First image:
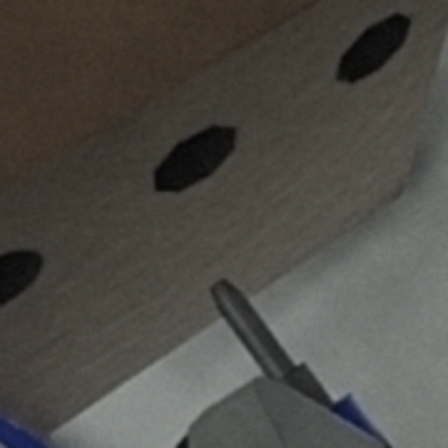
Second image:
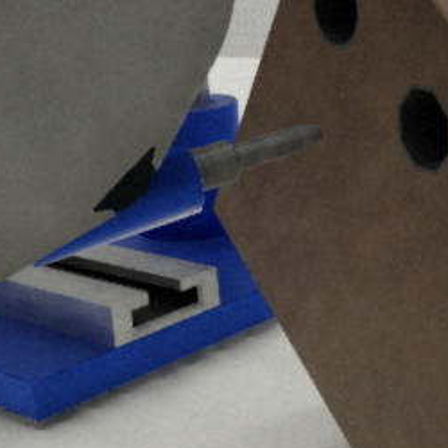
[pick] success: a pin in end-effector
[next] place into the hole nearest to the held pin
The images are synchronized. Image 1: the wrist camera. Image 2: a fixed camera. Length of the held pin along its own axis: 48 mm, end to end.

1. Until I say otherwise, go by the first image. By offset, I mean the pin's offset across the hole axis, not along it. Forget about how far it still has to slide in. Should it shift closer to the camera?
Yes

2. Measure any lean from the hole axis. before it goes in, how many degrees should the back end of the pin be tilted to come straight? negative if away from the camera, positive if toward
+9.8°

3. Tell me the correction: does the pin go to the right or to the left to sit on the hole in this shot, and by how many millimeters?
To the right, 7.6 millimeters
